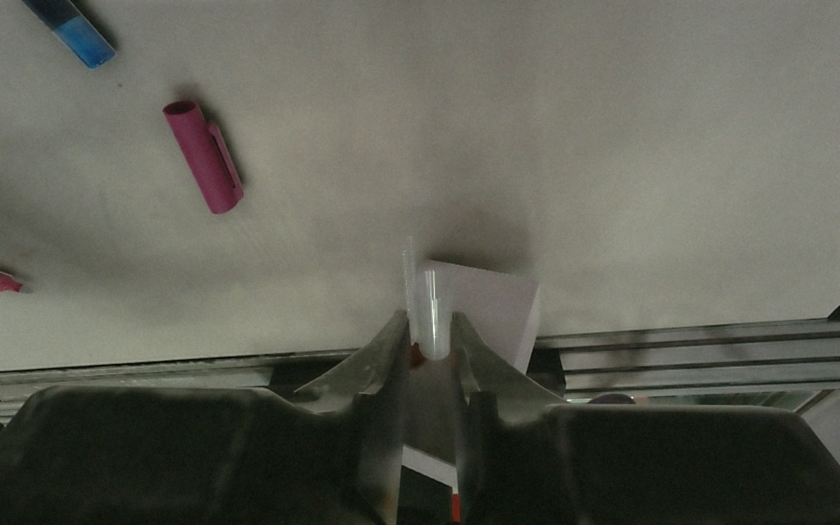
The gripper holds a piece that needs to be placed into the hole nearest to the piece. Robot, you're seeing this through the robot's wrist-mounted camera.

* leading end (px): x=431, y=344
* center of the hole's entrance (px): x=407, y=351
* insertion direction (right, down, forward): [0.21, 0.67, 0.71]
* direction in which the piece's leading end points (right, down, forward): [0.04, 0.68, 0.73]
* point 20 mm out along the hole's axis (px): x=394, y=324
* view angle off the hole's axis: 33°
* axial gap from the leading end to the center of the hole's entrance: 9.2 mm
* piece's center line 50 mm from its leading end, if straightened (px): x=397, y=253
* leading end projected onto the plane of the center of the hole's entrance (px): x=435, y=357

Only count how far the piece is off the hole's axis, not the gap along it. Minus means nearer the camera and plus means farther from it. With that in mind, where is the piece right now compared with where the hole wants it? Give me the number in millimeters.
-7.3 mm

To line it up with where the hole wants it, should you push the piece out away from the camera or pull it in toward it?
Push out

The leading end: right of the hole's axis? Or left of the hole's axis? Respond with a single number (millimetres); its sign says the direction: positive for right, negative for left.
+9.4

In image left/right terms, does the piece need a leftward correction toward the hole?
Yes
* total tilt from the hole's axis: 10°
